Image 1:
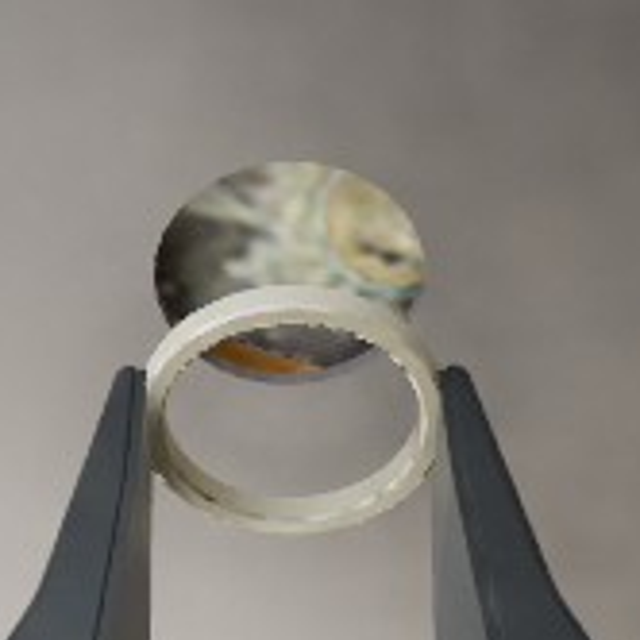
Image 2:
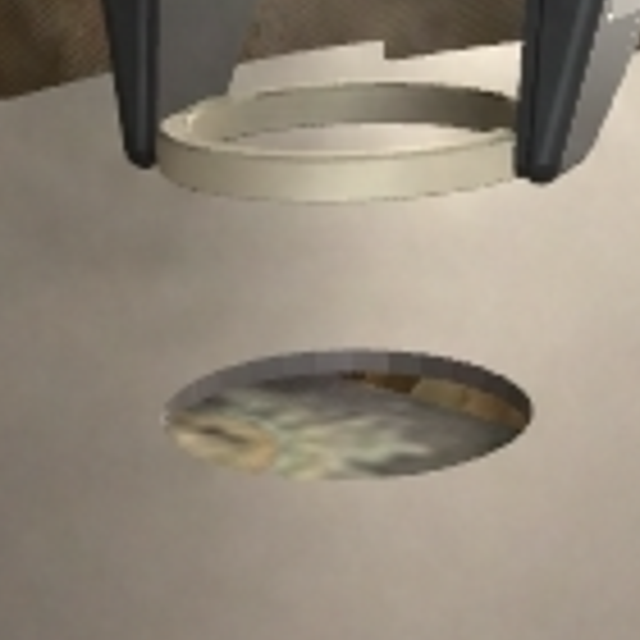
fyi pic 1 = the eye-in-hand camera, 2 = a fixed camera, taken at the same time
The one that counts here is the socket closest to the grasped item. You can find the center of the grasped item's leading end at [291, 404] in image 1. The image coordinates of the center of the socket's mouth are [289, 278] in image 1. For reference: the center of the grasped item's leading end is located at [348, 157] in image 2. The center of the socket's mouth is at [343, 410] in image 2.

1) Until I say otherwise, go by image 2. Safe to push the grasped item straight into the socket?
Yes. It's lined up and straight, so guide it straight in.
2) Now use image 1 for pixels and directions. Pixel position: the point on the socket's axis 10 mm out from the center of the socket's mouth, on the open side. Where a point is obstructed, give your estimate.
[291, 332]
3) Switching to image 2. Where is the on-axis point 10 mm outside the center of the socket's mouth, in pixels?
[344, 297]
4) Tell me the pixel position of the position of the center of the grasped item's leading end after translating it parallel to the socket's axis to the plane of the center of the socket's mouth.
[346, 409]
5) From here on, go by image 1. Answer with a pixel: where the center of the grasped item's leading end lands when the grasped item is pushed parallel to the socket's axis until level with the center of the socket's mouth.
[288, 280]
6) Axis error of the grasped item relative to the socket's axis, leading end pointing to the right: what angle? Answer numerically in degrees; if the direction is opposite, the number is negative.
0
